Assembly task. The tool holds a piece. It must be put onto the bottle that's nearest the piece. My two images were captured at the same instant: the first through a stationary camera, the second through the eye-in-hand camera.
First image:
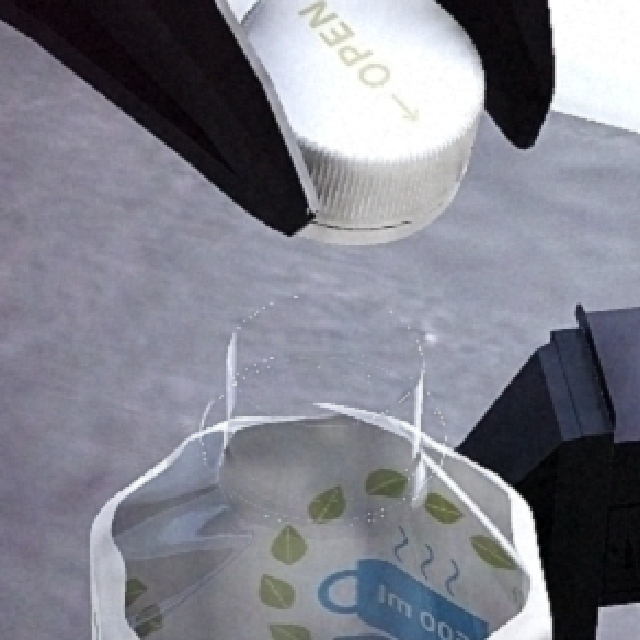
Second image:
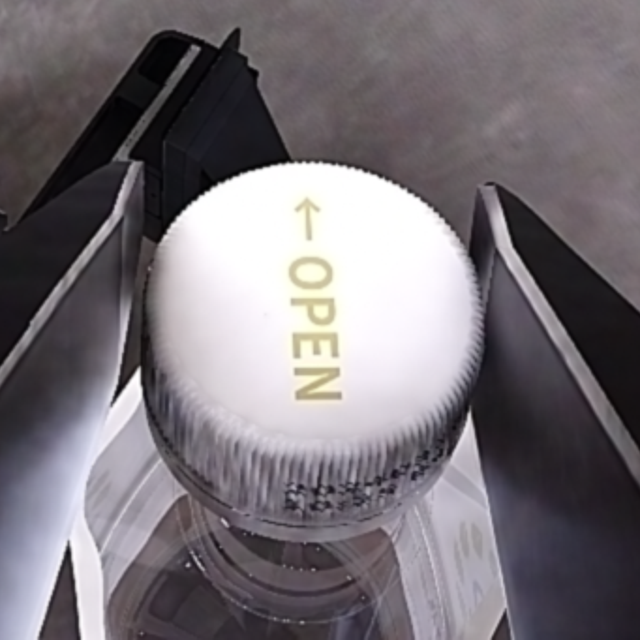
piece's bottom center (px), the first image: (340, 146)
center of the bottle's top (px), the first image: (325, 358)
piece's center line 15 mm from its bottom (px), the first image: (360, 65)
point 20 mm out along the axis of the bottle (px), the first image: (329, 236)
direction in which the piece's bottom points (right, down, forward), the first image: [-0.22, 0.54, 0.81]
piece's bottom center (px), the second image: (304, 384)
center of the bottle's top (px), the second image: (310, 452)
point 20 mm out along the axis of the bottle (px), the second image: (322, 403)
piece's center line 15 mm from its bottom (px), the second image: (316, 294)
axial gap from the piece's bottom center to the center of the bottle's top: 0.0319 m
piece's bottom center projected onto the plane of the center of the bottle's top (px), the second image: (288, 466)
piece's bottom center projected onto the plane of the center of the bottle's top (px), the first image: (333, 343)

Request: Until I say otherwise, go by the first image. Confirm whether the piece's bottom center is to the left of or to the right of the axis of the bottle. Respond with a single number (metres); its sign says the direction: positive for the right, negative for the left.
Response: +0.0010

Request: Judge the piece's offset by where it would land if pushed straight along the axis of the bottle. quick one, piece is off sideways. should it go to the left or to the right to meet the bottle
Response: to the left

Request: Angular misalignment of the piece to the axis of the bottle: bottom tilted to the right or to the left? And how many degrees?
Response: left, 8°

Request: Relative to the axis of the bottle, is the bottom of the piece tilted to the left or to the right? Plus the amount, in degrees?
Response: left, 8°

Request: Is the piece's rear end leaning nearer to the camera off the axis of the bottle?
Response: yes

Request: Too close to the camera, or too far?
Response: Too far.

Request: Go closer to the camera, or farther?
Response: Closer.

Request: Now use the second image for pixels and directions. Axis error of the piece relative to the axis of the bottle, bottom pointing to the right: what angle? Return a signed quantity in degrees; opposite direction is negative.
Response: -1
